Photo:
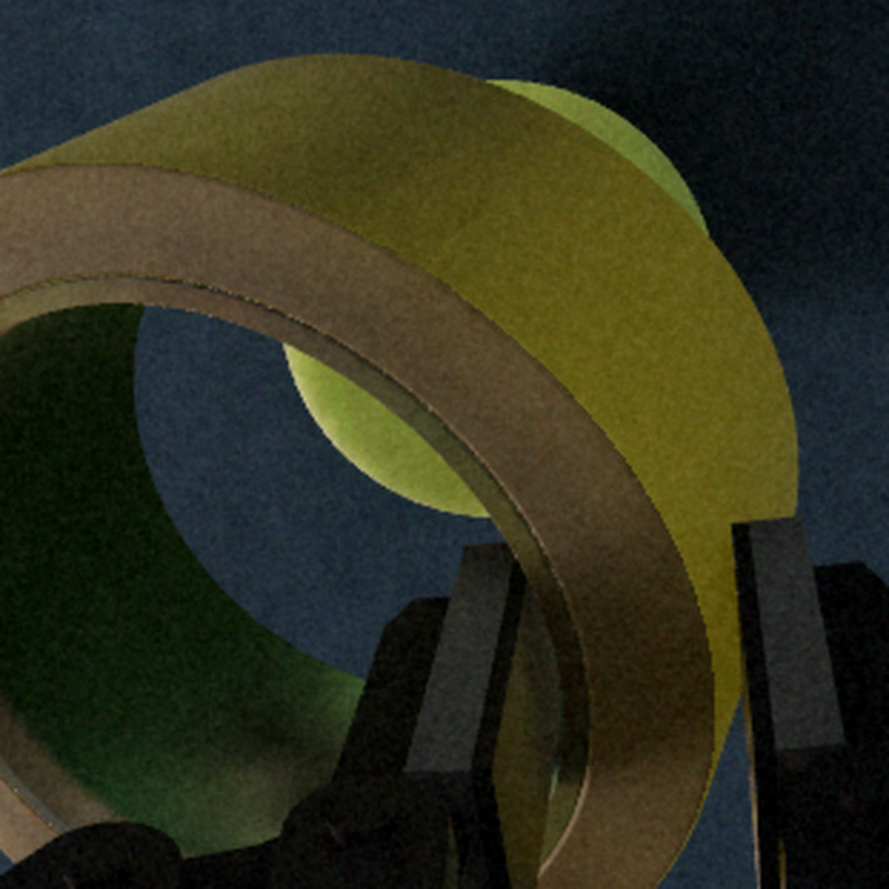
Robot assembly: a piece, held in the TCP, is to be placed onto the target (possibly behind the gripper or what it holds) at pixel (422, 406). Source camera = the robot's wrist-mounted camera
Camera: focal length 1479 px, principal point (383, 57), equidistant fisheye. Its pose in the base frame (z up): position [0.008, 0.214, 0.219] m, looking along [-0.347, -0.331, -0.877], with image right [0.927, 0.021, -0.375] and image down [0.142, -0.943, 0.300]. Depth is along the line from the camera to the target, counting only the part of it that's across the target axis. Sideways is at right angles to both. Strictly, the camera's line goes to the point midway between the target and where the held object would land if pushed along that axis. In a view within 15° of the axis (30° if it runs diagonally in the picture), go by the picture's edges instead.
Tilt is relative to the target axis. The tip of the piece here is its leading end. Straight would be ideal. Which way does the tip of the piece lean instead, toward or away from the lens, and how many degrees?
Away from the lens, 5°

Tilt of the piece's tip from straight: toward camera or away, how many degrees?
Away, 5°

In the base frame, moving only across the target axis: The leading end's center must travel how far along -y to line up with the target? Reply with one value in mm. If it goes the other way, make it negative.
-3

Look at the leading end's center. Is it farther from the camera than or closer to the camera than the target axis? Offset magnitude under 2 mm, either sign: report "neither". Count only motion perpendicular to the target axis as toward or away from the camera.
Farther

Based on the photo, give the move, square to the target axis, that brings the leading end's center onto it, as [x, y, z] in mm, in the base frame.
[1.7, 2.9, 0.0]

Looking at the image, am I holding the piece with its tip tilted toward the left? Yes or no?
No

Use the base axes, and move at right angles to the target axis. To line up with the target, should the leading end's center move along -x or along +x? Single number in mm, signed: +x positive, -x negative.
+2

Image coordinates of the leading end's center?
(388, 451)

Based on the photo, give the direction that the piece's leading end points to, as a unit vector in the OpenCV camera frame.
[0.39, -0.20, 0.90]

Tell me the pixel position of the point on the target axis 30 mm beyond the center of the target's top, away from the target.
(330, 534)

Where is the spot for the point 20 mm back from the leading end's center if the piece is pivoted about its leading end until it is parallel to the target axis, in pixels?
(324, 538)

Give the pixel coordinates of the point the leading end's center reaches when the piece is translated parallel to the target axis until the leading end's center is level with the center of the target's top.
(409, 421)

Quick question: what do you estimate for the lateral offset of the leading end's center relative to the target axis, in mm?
3
